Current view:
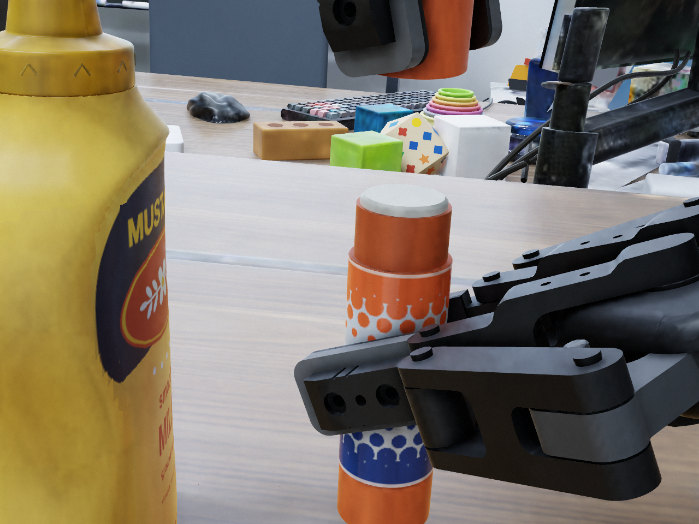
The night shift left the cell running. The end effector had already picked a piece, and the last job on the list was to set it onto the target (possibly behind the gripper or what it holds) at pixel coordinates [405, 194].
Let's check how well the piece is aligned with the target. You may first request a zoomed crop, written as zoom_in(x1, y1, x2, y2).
zoom_in(310, 10, 540, 240)
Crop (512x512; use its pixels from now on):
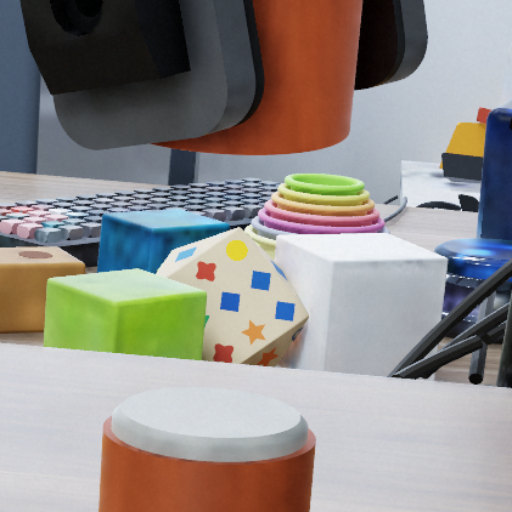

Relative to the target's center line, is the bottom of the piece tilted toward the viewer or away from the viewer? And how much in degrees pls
away, 6 deg

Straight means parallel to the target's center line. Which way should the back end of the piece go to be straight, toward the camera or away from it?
Away from the camera, by 6°.

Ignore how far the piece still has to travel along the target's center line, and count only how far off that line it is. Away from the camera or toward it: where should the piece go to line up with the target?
Away from it

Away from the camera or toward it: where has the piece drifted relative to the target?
Toward it

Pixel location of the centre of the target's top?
[211, 410]

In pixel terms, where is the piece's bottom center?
[224, 123]

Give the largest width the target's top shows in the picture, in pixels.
197 px

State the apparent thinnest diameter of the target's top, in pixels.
53 px

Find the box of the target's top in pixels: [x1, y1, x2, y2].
[113, 384, 310, 438]

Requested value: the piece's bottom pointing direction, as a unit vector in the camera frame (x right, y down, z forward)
[-0.05, 0.90, 0.43]

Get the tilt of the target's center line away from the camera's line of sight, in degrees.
74 deg

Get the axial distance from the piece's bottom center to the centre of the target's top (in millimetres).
33.0 mm

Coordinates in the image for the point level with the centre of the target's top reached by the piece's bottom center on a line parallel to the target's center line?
[202, 412]

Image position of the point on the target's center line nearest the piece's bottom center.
[233, 122]
